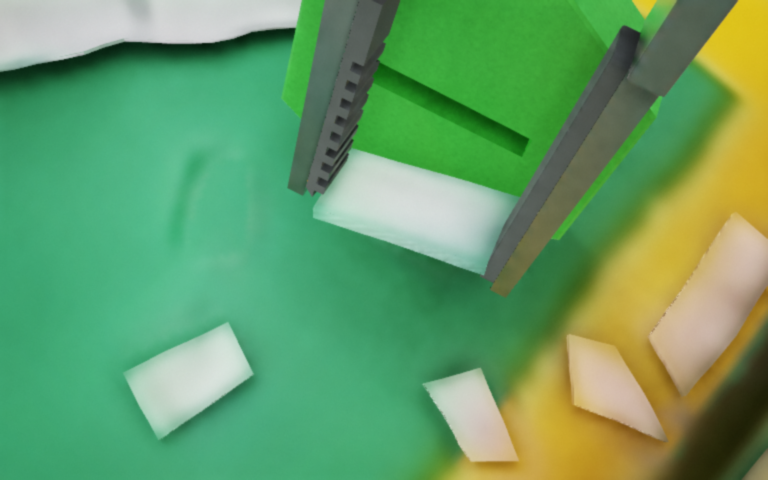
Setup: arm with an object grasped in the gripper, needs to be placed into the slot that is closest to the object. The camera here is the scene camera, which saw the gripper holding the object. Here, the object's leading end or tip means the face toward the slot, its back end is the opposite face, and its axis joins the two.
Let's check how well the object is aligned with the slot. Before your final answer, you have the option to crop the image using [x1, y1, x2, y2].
[270, 0, 660, 390]
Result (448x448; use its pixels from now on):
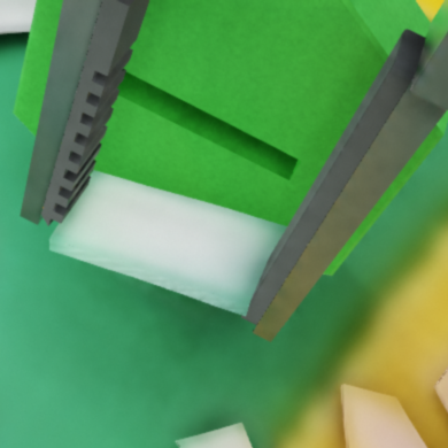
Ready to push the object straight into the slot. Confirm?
No. Turn the object 13 deg clockwise, as seen from its back end. Shift the object 4.5 mm left. Then slide it straight in.
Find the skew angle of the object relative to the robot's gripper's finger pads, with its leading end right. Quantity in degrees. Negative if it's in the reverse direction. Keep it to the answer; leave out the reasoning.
-1
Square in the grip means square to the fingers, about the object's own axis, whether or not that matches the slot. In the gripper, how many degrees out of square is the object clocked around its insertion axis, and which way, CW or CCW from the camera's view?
12° CCW
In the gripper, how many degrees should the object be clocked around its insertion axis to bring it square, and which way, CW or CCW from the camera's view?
12° CW
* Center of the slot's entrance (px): (203, 124)
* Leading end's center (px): (188, 201)
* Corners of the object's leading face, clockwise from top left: (96, 166), (287, 226), (284, 237), (95, 177)
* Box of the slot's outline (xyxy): [108, 66, 301, 181]
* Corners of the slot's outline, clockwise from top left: (116, 66), (301, 160), (288, 181), (108, 90)
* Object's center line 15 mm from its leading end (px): (160, 255)
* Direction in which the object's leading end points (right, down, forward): [0.37, -0.69, 0.62]
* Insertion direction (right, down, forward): [0.38, -0.70, 0.60]
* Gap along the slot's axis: 20.9 mm
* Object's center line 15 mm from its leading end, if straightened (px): (159, 256)
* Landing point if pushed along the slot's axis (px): (224, 133)
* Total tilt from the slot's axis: 1 deg
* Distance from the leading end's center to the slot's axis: 4.5 mm
